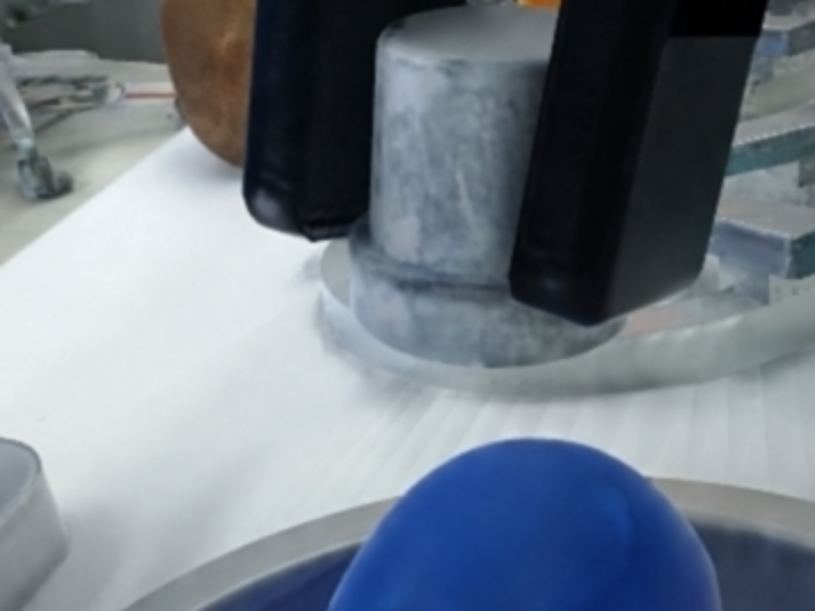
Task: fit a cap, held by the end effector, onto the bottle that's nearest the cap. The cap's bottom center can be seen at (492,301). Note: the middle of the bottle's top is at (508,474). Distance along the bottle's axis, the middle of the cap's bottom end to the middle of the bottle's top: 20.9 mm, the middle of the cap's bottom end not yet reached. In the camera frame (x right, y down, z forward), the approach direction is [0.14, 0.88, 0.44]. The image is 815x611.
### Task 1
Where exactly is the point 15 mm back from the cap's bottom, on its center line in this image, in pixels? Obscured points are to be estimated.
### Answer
(494,142)
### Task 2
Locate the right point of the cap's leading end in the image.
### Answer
(633,298)
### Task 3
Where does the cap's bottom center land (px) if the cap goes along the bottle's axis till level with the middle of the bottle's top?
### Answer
(516,497)
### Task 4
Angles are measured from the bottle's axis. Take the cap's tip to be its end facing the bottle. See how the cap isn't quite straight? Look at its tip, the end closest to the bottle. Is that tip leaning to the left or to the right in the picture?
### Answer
Left
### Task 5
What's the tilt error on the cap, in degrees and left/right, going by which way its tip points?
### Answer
7° left
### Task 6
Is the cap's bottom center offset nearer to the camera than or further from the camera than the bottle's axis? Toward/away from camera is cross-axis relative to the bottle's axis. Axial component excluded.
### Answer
nearer
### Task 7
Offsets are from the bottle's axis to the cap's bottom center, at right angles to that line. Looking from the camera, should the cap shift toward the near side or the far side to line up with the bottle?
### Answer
Far side
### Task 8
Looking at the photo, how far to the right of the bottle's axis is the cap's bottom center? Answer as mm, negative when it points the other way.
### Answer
0.5
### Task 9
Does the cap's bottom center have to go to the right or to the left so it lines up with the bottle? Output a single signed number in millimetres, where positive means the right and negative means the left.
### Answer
-0.5
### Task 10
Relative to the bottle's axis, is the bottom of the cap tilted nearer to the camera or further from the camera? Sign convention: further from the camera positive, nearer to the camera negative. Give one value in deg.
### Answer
4
